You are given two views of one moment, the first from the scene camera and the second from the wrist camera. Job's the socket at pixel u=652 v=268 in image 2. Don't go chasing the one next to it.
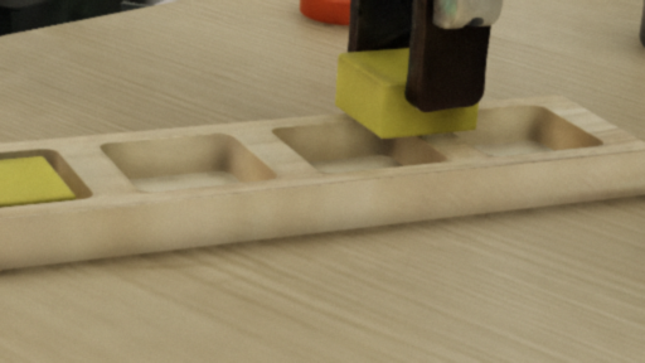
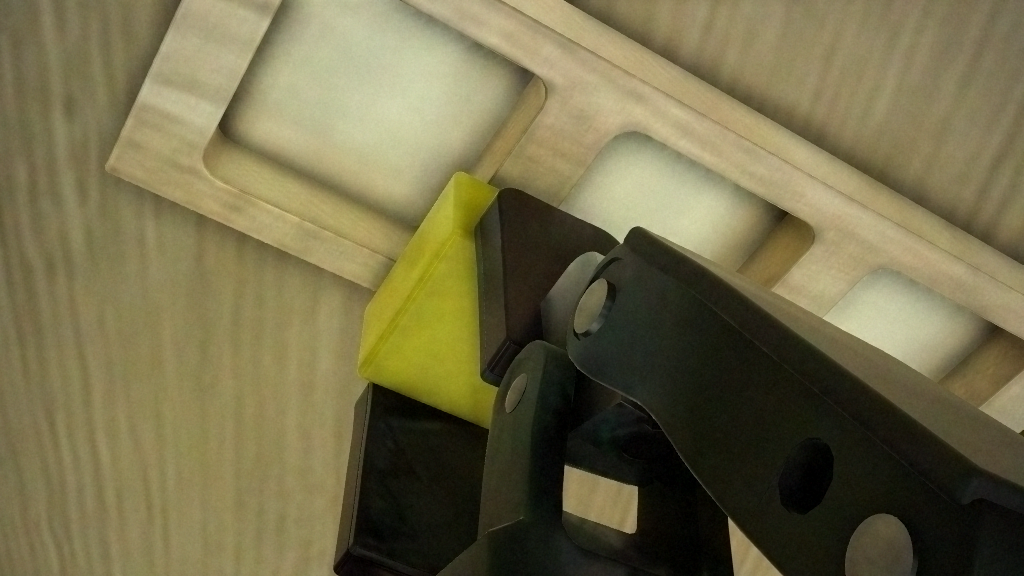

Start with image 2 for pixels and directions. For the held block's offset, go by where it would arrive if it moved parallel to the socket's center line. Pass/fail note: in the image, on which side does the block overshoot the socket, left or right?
Left
